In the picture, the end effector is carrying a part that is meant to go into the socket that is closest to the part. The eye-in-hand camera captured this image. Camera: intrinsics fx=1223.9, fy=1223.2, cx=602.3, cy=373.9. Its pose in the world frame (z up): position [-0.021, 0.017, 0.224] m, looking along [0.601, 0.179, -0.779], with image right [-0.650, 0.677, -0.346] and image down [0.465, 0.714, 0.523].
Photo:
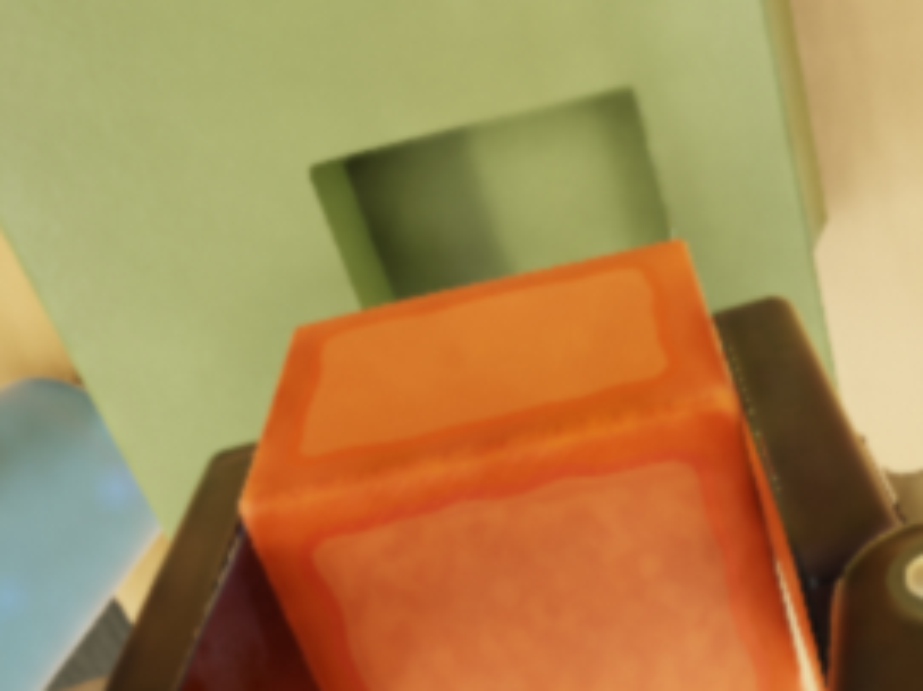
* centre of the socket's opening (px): [517, 275]
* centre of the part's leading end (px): [539, 446]
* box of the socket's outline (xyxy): [304, 77, 707, 446]
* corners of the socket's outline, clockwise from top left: [304, 166], [634, 77], [707, 373], [416, 446]
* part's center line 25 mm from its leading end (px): [546, 612]
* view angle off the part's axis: 32 degrees
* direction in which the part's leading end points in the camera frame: [-0.07, -0.48, 0.87]
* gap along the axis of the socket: 34 mm
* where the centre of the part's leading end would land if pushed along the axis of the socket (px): [536, 297]
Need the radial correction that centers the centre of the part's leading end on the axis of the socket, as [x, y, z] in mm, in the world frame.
[-0.7, -3.6, 0.7]
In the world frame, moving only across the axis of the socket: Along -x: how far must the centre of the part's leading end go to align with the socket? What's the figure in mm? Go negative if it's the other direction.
1
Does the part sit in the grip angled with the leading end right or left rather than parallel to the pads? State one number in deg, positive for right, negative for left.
0
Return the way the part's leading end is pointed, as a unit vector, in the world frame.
[0.34, -0.23, -0.91]
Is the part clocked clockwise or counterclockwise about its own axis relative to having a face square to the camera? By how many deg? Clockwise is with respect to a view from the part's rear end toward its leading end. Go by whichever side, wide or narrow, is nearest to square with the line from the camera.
counterclockwise, 13 degrees
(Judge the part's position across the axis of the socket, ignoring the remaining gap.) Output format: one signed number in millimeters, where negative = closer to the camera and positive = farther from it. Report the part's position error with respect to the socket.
3
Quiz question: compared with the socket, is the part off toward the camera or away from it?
Away from it
